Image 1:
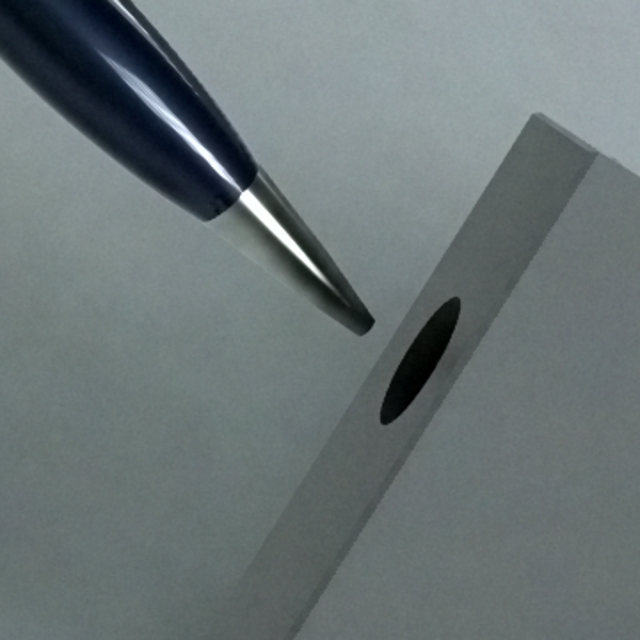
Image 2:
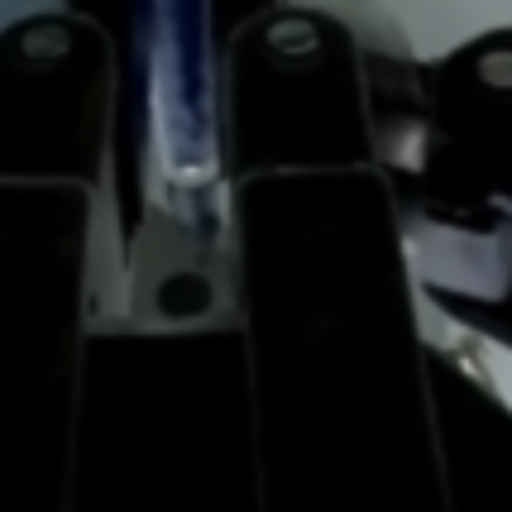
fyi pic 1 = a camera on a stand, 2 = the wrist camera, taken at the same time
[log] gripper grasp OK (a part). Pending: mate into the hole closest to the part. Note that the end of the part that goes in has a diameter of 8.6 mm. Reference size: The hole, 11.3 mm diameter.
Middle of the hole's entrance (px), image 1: [420, 360]
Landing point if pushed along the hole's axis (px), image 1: [405, 351]
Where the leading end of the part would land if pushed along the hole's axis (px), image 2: [204, 274]
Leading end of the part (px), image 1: [366, 327]
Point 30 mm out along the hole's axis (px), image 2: [167, 196]
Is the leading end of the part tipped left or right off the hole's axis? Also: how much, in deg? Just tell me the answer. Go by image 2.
Left, 1 degree
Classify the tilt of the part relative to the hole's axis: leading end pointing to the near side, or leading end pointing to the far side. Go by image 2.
Far side
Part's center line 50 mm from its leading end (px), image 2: [193, 148]
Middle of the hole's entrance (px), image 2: [184, 296]
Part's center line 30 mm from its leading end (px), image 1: [103, 67]
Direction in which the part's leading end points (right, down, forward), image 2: [0.03, 0.38, 0.92]
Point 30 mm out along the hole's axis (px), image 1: [86, 158]
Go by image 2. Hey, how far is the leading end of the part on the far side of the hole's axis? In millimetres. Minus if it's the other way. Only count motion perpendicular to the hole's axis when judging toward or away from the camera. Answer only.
+4.3
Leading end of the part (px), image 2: [202, 263]
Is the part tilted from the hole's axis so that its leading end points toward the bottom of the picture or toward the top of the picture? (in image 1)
Down
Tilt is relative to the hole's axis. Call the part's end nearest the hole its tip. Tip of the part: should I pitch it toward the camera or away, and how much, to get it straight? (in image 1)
Toward, 11°
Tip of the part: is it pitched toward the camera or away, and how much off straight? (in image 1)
Away, 11°
